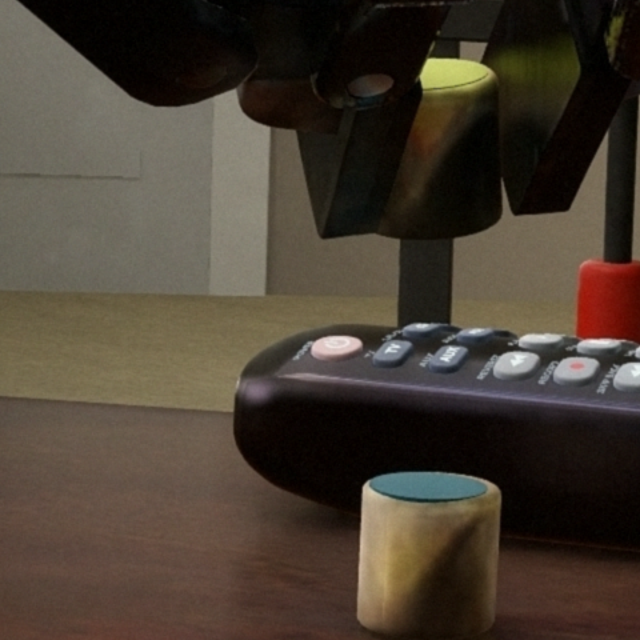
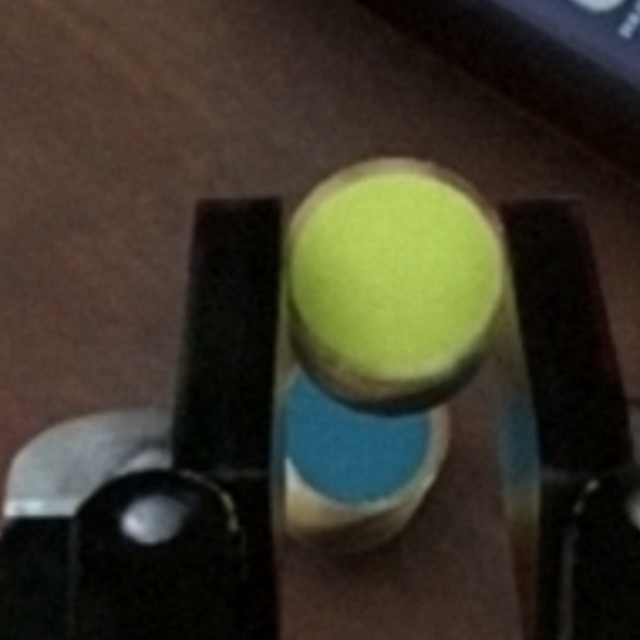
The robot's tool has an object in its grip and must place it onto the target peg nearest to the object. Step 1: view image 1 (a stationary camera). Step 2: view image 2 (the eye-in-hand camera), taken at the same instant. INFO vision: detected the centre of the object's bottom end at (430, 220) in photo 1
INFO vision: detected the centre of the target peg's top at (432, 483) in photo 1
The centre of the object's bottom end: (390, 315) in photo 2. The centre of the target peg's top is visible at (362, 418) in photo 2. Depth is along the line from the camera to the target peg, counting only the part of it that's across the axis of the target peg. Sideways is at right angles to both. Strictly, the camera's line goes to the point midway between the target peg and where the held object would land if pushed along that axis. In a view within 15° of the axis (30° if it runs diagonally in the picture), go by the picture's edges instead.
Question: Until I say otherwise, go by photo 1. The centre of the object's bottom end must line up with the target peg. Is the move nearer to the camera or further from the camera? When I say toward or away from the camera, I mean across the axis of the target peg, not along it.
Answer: Further
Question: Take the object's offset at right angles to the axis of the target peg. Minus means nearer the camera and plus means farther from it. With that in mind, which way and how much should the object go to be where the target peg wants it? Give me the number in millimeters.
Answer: +2.8 mm
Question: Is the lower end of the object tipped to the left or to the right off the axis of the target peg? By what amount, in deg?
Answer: Right, 5°
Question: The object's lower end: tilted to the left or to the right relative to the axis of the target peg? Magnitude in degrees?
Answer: Right, 5°
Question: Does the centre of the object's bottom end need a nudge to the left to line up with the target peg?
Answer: No
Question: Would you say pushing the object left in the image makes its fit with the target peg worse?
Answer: Yes
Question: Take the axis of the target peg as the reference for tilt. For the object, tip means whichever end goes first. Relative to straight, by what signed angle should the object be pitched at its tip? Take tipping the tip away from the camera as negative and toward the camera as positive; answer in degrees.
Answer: +11°
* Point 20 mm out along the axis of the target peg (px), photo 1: (439, 332)
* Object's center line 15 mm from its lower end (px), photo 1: (425, 107)
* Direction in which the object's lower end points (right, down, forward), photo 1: [0.01, 0.94, 0.33]
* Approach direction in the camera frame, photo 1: [-0.06, 0.99, 0.13]
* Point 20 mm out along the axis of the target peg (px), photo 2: (393, 351)
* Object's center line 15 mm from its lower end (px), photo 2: (394, 278)
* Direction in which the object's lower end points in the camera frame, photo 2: [0.00, 0.15, 0.99]
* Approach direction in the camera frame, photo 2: [-0.13, 0.31, 0.94]
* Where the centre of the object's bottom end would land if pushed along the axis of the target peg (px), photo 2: (338, 438)
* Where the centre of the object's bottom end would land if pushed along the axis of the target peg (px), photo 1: (417, 487)
